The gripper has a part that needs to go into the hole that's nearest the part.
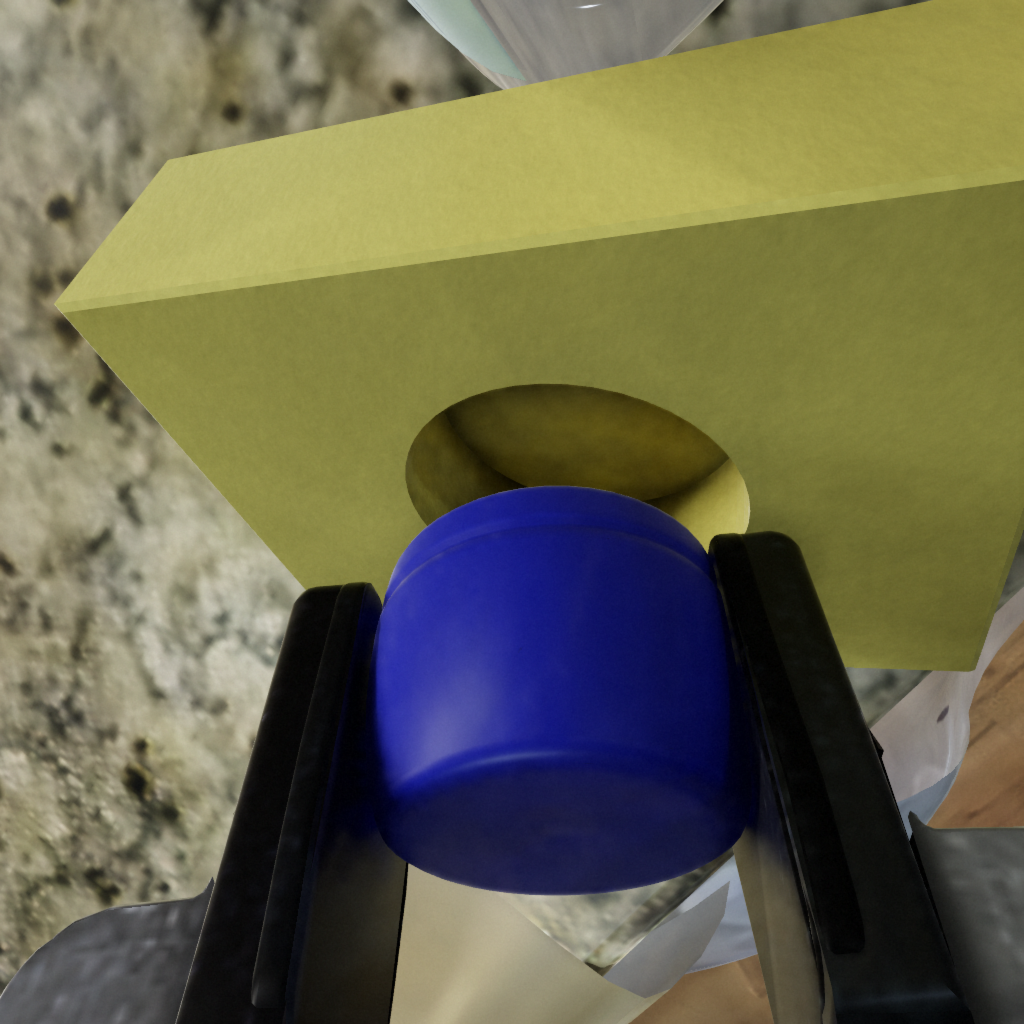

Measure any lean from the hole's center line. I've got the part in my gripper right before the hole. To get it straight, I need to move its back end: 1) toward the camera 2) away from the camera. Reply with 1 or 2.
2
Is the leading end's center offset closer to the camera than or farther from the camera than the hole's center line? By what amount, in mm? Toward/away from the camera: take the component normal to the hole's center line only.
0.1 mm closer
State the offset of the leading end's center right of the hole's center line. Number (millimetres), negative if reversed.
-0.6
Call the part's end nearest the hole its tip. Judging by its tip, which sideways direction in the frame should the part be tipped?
Right
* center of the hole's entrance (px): (571, 508)
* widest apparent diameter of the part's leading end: 320 px
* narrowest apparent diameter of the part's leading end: 195 px
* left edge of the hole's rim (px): (405, 478)
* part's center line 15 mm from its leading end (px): (557, 735)
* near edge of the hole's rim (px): (593, 387)
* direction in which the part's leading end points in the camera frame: [0.00, -0.73, 0.68]
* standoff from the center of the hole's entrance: 9.7 mm
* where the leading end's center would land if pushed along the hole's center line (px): (566, 506)
